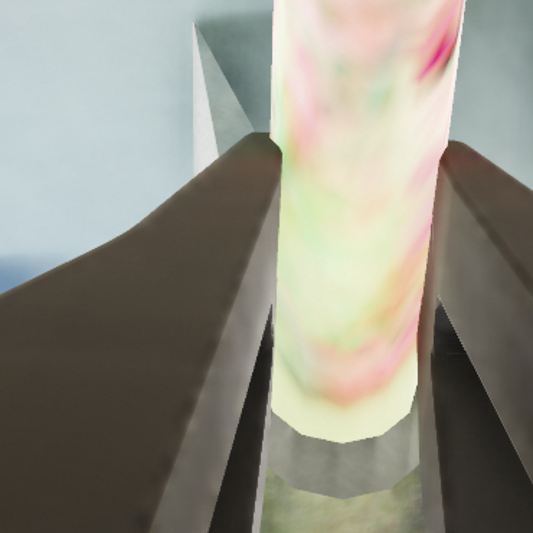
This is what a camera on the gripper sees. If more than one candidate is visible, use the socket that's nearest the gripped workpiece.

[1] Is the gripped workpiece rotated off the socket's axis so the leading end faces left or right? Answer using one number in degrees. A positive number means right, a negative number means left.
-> 0

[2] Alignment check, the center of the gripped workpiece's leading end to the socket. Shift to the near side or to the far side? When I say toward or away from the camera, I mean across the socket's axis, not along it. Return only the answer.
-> near side

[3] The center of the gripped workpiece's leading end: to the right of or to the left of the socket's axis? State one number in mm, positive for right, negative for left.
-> 0
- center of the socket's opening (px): [341, 423]
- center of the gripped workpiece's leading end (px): [340, 390]
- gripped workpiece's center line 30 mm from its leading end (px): [360, 124]
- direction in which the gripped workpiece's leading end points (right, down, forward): [-0.10, 0.82, 0.57]
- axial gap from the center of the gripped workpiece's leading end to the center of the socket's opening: 1 mm
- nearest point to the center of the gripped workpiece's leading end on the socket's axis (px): [341, 415]
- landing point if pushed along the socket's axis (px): [339, 398]
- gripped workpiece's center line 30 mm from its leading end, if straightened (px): [362, 124]
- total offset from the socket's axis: 3 mm
